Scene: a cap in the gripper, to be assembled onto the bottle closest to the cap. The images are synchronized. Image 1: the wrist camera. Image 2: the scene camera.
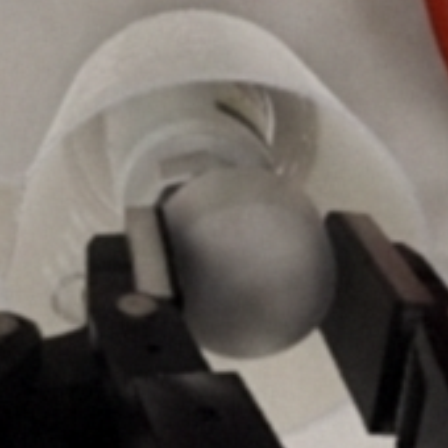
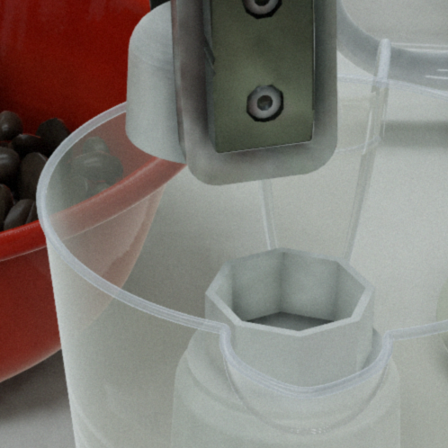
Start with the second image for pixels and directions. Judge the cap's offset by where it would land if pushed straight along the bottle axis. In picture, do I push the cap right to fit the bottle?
Yes
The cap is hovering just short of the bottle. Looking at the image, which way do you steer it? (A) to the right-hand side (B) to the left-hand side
A
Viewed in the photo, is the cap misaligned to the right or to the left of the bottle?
Left
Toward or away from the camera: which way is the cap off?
Away from the camera
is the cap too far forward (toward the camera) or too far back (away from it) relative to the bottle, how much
too far back, 2.7 mm
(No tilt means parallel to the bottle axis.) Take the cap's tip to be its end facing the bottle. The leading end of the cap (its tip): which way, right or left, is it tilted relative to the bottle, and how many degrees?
Right, 4°
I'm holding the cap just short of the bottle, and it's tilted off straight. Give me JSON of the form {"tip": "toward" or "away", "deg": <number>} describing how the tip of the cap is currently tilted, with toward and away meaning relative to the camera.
{"tip": "toward", "deg": 3}
